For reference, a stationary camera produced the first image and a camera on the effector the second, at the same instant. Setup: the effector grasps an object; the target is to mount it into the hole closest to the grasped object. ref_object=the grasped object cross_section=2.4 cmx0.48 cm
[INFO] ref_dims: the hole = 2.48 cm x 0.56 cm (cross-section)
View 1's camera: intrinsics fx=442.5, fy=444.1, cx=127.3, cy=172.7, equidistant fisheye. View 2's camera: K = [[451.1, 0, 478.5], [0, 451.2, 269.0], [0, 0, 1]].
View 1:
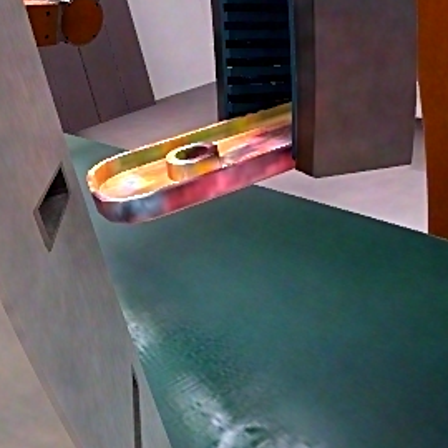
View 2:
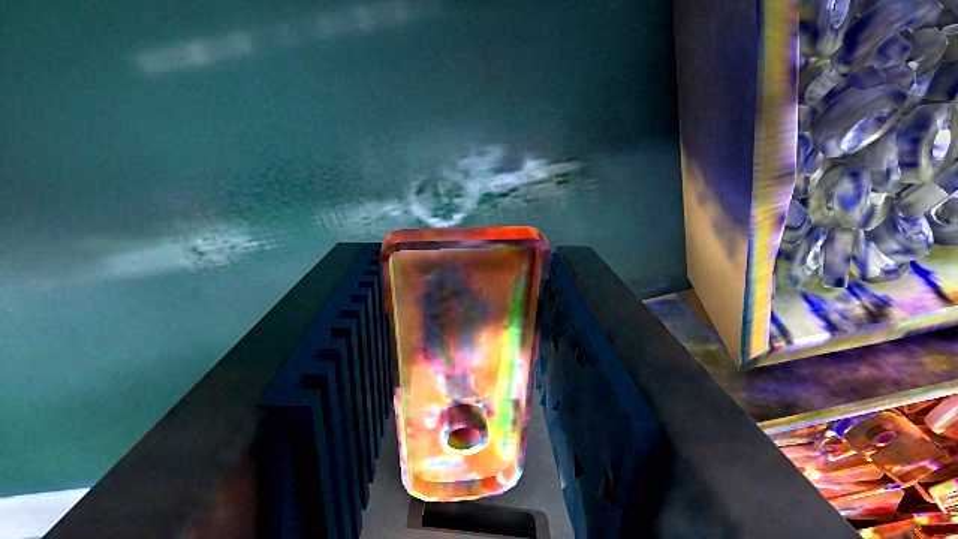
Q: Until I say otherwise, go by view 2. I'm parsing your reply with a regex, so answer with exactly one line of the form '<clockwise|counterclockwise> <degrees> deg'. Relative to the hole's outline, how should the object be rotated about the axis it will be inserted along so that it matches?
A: clockwise 6 deg
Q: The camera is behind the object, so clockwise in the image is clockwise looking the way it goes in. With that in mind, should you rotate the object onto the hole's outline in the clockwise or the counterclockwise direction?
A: Rotate it in the clockwise direction.
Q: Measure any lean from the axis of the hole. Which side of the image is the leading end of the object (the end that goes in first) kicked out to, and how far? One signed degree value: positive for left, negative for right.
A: -9°
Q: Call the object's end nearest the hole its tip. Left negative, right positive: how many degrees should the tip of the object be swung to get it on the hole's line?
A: -9°
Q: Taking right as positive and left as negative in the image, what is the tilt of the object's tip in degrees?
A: 9°
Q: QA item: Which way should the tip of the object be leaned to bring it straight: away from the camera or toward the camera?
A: The tip should be leaned 3° toward the camera.
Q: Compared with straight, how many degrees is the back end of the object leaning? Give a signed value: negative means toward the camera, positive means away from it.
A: -3°
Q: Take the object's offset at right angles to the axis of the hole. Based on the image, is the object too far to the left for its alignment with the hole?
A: Yes
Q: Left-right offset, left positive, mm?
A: 5.7 mm
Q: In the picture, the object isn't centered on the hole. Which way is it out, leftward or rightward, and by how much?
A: Leftward, 5.7 mm
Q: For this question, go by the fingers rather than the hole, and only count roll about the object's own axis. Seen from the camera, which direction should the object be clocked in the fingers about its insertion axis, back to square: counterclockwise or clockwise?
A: clockwise
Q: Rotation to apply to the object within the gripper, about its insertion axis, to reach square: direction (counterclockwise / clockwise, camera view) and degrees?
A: clockwise, 5°
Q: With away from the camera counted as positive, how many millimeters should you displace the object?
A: -1.3 mm
